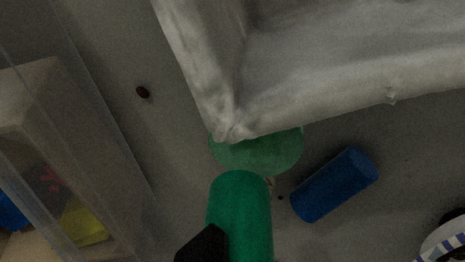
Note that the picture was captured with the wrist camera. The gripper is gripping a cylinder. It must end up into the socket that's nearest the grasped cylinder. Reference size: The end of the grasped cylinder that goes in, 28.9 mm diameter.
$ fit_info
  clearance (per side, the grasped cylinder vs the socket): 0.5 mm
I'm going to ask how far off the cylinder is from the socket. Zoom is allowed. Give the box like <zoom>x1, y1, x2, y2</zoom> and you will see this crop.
<zoom>150, 52, 360, 262</zoom>
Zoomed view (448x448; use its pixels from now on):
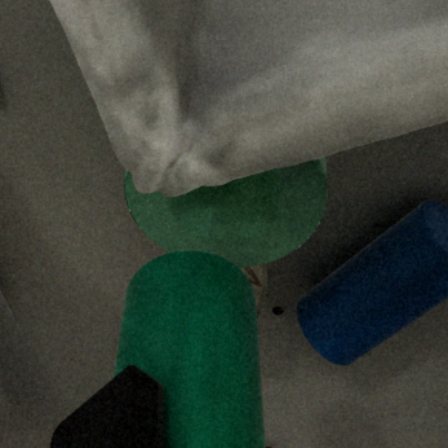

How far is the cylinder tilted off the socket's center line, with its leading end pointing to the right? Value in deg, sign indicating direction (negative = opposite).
-3.8

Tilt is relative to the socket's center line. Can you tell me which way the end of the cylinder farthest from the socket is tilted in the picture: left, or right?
Right

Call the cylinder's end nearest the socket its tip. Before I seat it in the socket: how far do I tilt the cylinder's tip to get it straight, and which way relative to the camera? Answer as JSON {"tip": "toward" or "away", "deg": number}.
{"tip": "toward", "deg": 7.0}

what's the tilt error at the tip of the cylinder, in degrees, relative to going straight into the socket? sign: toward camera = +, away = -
-7.0°

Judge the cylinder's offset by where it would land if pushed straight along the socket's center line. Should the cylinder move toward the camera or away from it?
toward

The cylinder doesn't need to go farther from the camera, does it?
No, it doesn't.

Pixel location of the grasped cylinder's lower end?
[190, 301]

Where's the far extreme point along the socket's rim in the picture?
[218, 240]

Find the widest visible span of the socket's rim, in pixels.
119 px

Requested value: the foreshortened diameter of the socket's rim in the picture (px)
91 px

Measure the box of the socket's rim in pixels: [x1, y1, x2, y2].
[165, 148, 283, 240]

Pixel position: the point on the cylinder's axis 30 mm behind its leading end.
[186, 406]

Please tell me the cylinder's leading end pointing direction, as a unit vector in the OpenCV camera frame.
[0.04, -0.51, 0.86]

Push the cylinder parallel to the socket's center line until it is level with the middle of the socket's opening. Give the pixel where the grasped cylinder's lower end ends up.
[203, 201]
